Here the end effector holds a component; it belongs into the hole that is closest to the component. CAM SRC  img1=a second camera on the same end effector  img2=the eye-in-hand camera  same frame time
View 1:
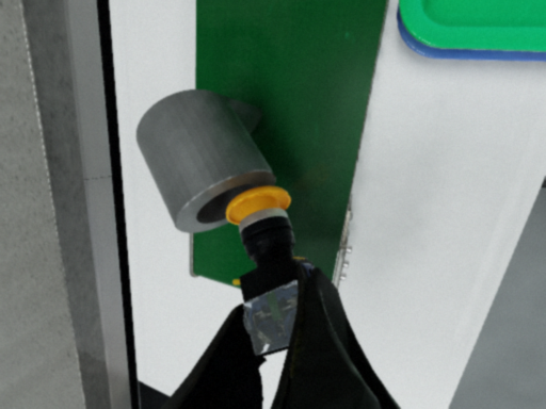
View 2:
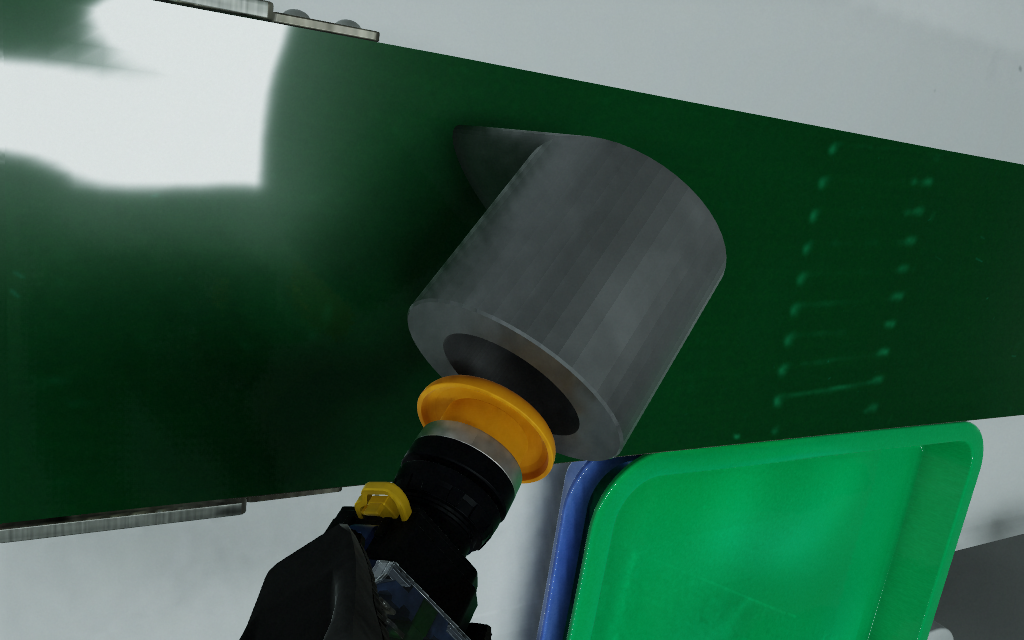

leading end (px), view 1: [256, 201]
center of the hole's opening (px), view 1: [229, 204]
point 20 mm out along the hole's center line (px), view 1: [246, 235]
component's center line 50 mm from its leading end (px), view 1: [283, 287]
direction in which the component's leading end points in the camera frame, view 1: [-0.29, -0.85, 0.45]
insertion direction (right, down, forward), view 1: [-0.50, -0.82, 0.27]
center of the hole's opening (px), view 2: [509, 386]
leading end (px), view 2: [491, 419]
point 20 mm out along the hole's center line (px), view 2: [463, 453]
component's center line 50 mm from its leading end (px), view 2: [396, 592]
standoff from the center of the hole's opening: 4.6 mm
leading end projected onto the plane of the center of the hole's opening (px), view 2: [501, 405]
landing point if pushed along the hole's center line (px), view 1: [253, 195]
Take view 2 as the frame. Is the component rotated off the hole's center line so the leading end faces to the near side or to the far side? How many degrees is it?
far side, 15.3°
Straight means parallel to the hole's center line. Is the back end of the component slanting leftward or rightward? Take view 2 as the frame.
It slants rightward.
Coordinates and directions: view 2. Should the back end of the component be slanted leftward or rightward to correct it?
It should be slanted leftward.
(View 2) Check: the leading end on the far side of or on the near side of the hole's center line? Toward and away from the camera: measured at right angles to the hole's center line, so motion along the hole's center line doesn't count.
far side
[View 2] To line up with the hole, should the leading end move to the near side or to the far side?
near side
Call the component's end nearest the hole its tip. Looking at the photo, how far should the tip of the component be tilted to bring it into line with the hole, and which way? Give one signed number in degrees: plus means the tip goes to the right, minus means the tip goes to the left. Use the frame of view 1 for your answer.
-12.3°
